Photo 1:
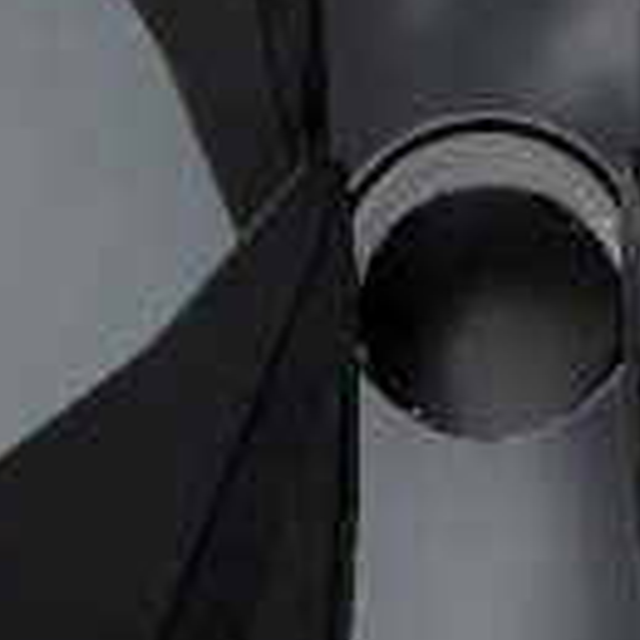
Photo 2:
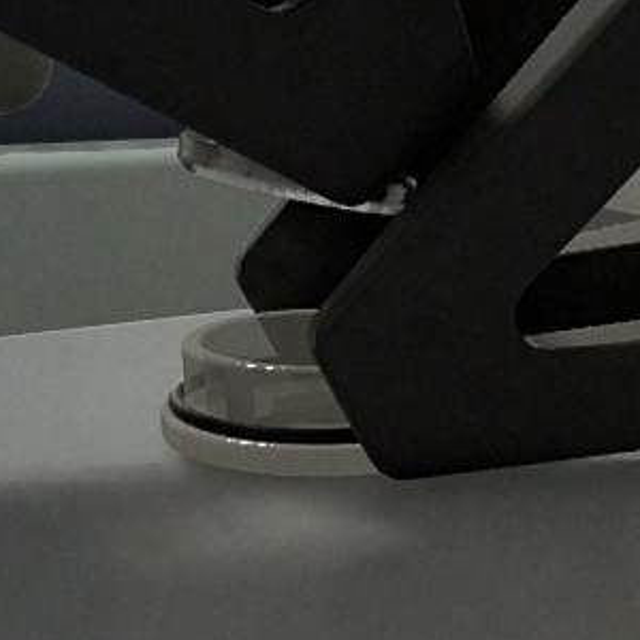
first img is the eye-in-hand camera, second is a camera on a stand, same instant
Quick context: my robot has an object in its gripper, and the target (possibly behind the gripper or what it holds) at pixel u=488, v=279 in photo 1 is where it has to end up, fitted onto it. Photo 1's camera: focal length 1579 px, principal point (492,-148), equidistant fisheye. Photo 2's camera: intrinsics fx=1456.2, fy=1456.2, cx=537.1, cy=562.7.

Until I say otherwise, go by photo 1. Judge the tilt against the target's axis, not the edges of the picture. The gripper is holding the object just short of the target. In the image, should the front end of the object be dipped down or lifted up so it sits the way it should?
up
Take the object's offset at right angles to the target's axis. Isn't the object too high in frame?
No
